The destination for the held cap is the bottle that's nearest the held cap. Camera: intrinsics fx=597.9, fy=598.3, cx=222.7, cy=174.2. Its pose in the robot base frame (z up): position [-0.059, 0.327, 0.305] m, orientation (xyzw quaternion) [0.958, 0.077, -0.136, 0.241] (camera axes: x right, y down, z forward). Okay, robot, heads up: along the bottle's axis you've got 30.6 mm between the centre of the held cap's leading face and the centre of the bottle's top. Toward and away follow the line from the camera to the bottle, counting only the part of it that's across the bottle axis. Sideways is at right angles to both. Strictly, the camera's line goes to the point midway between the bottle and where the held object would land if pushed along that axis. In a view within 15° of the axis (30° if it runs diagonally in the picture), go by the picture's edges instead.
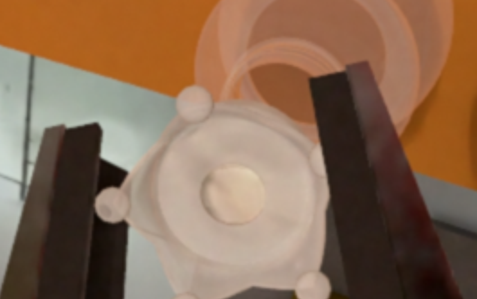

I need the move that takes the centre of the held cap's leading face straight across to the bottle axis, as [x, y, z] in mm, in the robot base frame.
[2.4, 4.0, 0.0]

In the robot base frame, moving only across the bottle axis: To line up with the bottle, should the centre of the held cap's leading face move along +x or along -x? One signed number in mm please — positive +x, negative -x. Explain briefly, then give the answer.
Move right ≈ 0.7 mm, along [0.93, -0.37, 0.00]
Move to the far side ≈ -4.6 mm, along [-0.37, -0.93, 0.00]
x: 0.7 × 0.93 + -4.6 × -0.37 = 2.4 mm
So: +2.4

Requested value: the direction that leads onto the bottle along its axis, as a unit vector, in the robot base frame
[0.00, 0.00, -1.00]

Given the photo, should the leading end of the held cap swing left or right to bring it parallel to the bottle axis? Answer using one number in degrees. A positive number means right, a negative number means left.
+4

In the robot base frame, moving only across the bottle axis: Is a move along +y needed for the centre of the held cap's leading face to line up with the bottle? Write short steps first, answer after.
Move right ≈ 0.7 mm, along [0.93, -0.37, 0.00]
Move to the far side ≈ -4.6 mm, along [-0.37, -0.93, 0.00]
y: 0.7 × -0.37 + -4.6 × -0.93 = 4.0 mm
So: Yes

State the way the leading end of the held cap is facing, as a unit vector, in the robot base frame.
[-0.15, -0.19, -0.97]

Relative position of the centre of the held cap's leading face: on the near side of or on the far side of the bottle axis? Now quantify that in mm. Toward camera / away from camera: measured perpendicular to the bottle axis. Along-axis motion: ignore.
4.6 mm to the far side

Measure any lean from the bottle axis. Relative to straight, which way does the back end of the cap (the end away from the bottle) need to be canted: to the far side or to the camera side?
Far side

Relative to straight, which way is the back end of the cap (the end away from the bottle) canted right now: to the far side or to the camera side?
Camera side
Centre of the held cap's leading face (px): (239, 175)
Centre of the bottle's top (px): (277, 118)
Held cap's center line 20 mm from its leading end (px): (230, 202)
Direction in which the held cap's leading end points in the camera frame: [0.13, -0.29, 0.95]
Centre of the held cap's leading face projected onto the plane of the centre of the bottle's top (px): (268, 129)
